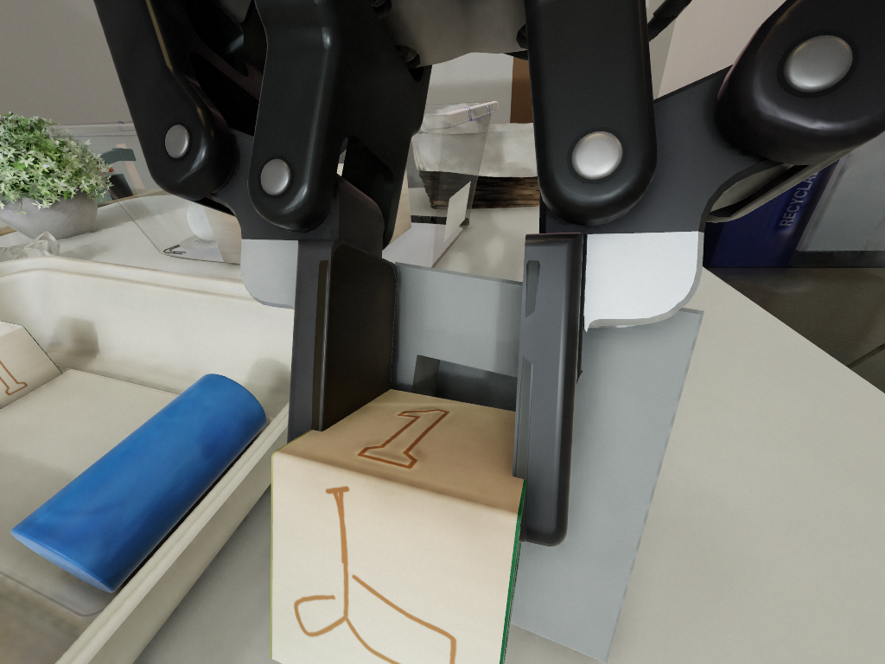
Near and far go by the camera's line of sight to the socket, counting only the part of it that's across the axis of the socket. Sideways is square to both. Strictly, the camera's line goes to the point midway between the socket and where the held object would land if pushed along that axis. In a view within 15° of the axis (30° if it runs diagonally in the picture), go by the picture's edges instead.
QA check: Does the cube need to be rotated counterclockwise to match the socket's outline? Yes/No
No
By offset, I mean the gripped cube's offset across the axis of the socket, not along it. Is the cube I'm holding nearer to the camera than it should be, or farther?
It's farther than it should be.
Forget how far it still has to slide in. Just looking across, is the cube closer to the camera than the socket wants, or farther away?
farther away
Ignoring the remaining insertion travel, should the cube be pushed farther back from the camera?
No.
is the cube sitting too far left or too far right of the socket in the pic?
too far left
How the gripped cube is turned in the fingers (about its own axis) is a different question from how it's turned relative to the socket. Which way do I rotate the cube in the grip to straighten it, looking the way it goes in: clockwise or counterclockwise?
counterclockwise
